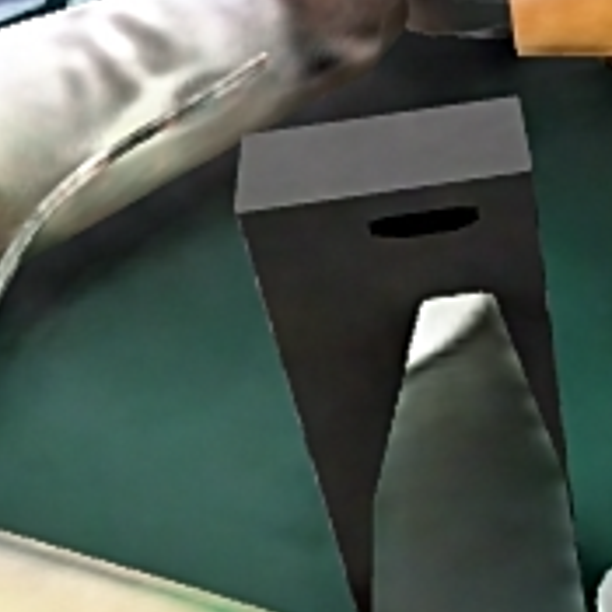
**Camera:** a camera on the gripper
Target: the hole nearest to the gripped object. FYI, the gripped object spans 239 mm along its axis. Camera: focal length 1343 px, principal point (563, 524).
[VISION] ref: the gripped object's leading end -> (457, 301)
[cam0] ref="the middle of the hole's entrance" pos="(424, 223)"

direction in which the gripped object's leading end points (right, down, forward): [-0.13, -0.68, 0.72]
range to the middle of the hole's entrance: 15.4 cm
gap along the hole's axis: 2.1 mm
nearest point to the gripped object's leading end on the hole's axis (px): (425, 233)
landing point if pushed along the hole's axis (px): (456, 291)
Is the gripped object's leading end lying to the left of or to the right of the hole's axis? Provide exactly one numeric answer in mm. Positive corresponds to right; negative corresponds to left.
2.9
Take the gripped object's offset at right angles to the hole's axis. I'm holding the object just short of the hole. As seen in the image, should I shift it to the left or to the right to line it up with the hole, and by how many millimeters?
To the left, 2.9 mm
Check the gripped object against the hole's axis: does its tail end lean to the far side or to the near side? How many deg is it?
0.7 degrees to the near side
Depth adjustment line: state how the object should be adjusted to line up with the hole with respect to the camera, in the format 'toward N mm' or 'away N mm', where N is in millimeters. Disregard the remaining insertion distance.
toward 9.3 mm
